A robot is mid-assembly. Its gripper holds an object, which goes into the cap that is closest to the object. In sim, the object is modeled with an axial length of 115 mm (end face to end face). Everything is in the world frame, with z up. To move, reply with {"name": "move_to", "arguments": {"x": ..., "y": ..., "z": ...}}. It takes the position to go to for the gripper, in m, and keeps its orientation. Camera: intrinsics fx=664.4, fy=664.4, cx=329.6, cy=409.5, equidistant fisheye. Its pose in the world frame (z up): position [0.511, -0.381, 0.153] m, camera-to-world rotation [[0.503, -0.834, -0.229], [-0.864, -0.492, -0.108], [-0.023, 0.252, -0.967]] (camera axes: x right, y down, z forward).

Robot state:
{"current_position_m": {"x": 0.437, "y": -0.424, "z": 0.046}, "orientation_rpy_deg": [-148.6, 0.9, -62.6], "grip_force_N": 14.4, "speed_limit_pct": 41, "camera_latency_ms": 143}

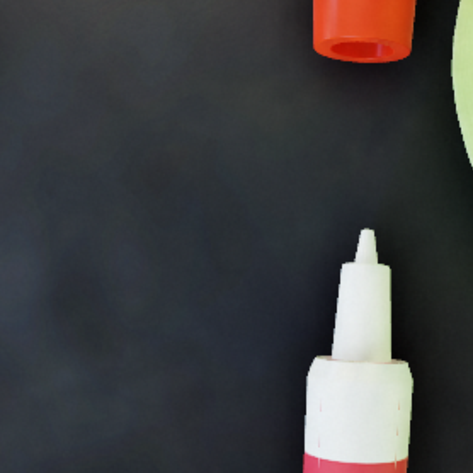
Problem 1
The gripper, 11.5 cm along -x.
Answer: {"name": "move_to", "arguments": {"x": 0.322, "y": -0.424, "z": 0.046}}
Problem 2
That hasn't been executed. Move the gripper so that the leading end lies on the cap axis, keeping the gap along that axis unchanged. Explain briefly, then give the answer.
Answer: Now at {"x": 0.437, "y": -0.424, "z": 0.046}
Move by {"x": -0.001, "y": 0.002, "z": 0.002}
x: 0.437 - 0.001 = 0.436
y: -0.424 + 0.002 = -0.422
z: 0.046 + 0.002 = 0.048
Answer: {"name": "move_to", "arguments": {"x": 0.436, "y": -0.422, "z": 0.048}}
